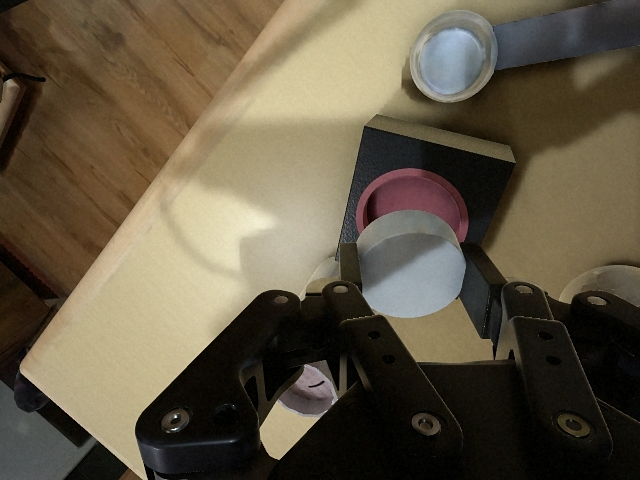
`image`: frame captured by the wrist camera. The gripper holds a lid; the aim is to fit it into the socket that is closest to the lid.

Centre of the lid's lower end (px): (405, 254)
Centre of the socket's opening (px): (409, 221)
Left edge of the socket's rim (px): (363, 209)
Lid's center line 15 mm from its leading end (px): (409, 276)
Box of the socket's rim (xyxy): [362, 175, 460, 263]
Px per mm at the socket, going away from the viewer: 1.7
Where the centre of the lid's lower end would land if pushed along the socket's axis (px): (415, 216)
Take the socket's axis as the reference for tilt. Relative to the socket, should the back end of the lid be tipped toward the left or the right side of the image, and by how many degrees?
Toward the left side, 16 degrees
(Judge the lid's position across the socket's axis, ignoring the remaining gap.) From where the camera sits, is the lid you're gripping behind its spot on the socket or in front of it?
In front
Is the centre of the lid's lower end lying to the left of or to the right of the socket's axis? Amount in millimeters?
Right, 2.1 mm
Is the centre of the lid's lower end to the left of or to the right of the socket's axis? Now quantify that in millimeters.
Right, 2.1 mm
